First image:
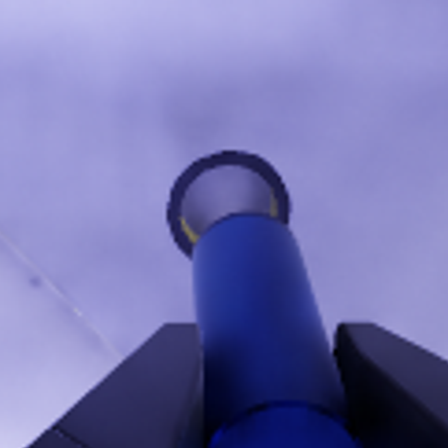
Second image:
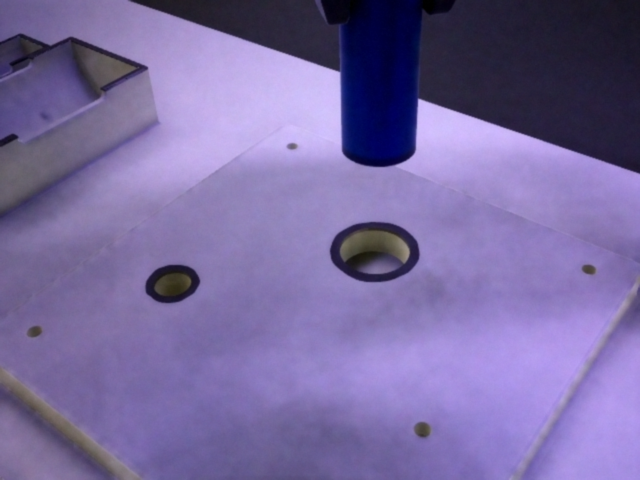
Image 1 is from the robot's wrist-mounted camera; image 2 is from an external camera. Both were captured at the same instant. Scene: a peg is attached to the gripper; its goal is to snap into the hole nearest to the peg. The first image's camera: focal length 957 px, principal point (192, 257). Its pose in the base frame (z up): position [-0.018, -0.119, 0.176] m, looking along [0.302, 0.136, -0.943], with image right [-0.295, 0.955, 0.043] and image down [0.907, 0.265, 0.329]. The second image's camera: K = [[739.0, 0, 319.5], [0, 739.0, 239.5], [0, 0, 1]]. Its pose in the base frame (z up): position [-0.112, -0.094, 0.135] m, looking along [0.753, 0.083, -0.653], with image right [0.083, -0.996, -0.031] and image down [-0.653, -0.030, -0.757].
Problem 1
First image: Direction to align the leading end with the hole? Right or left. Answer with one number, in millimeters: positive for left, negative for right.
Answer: +1
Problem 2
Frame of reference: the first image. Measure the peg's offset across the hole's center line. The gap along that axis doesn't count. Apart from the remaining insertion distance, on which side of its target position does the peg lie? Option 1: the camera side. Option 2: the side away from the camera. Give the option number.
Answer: 1
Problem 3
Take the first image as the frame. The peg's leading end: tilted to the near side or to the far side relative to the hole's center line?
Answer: Near side
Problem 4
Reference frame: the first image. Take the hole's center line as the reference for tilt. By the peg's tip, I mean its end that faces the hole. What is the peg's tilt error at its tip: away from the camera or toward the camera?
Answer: The tip is off by 5° toward the camera.
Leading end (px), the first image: (246, 260)
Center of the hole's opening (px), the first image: (228, 212)
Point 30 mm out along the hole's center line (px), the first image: (244, 269)
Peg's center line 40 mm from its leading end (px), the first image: (273, 414)
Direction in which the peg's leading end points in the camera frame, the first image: [-0.02, -0.42, 0.91]
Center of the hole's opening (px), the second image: (374, 250)
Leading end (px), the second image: (378, 149)
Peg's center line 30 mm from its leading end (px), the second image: (380, 12)
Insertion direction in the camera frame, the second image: [0.03, 0.76, 0.65]
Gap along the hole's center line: 30 mm
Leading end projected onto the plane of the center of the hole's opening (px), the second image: (376, 254)
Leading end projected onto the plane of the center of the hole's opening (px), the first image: (229, 203)
